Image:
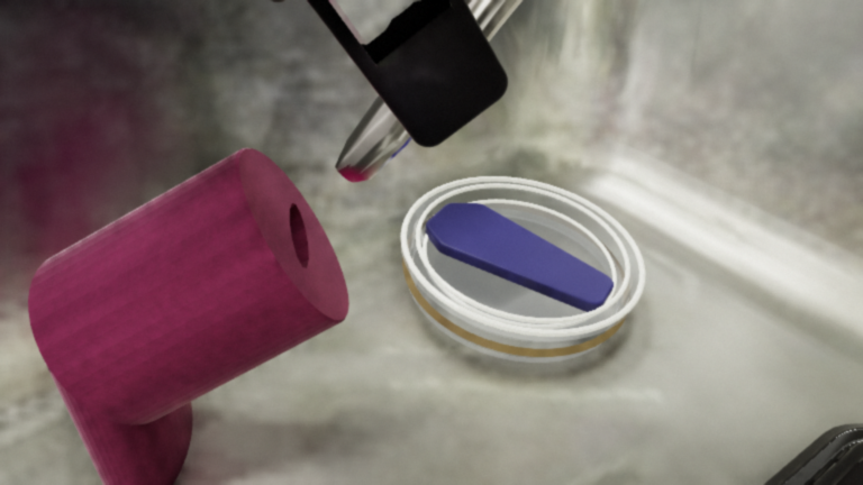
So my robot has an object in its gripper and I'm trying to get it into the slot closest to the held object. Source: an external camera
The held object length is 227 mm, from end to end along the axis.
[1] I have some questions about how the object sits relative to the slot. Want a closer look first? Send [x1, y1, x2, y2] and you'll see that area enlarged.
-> [220, 0, 690, 470]
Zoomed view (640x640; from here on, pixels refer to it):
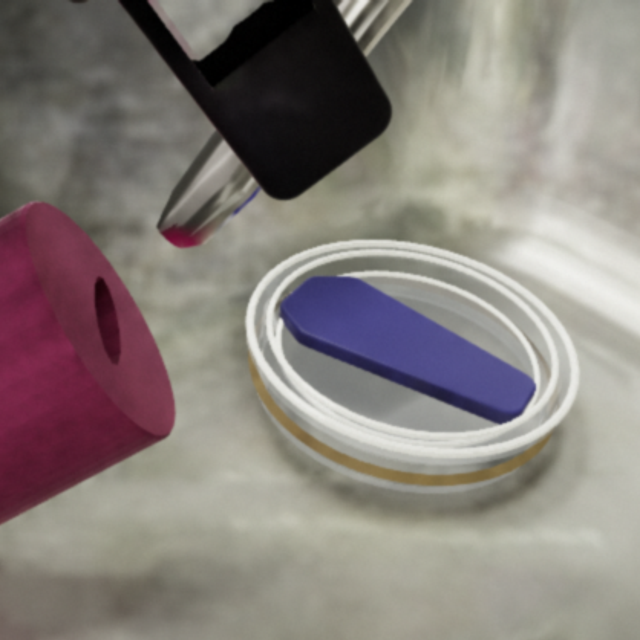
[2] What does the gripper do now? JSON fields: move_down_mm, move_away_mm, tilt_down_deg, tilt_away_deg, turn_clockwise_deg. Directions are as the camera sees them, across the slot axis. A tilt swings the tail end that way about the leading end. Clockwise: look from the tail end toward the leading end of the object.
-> {"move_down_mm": 6.9, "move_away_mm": -0.2, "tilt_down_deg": 19, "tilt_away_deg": 10, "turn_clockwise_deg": 0}
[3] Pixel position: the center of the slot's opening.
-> [107, 318]
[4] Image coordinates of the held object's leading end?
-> [170, 236]
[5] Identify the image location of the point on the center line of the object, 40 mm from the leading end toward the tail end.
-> [333, 45]
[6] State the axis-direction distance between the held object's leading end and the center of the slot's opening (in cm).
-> 1.63 cm
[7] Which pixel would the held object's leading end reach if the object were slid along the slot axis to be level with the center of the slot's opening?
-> [86, 282]
